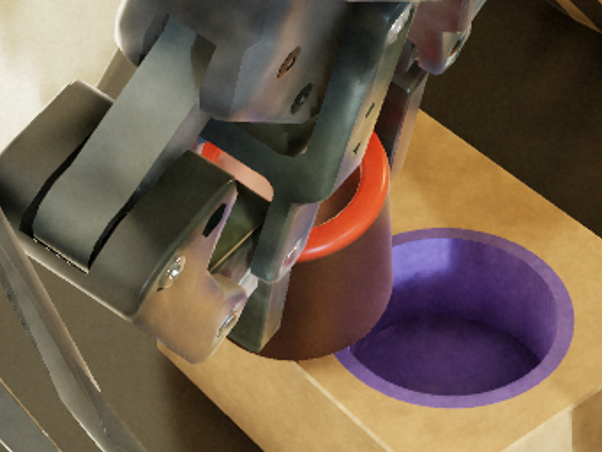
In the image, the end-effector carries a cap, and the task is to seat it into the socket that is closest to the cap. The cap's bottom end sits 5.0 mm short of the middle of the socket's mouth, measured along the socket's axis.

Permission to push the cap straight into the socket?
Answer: No. Swing the cap's top 13° away from the viewer, pivoting on its leading end. Move the cap 30 mm to the right and 6 mm toward the viewer. Then slide it straight in.
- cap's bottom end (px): (295, 277)
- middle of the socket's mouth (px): (446, 313)
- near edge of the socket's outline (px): (452, 396)
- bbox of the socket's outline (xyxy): [336, 238, 558, 395]
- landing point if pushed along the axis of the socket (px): (296, 295)
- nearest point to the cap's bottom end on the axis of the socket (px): (447, 295)
